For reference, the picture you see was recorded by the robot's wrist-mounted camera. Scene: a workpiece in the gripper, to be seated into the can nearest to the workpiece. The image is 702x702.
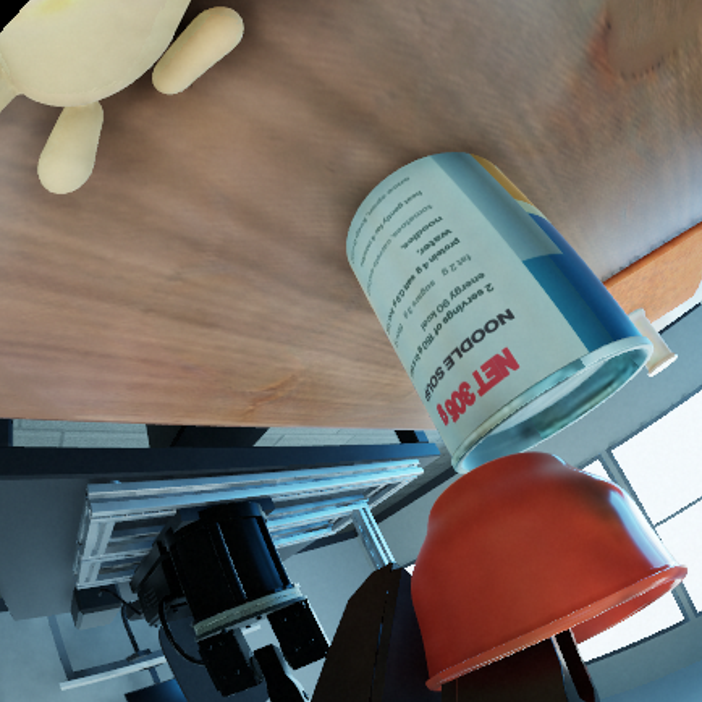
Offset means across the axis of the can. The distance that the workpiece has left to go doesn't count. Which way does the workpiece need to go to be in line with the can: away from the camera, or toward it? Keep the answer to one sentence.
It needs to go away from the camera.
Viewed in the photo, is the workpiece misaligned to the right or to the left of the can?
Left
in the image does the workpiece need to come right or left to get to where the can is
right
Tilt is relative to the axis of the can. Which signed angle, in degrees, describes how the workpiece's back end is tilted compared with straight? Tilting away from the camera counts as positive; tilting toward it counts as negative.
-23°
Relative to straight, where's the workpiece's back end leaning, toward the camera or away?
It's leaning toward the camera.
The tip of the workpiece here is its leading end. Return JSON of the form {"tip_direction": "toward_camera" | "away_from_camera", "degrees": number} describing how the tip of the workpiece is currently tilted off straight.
{"tip_direction": "away_from_camera", "degrees": 23}
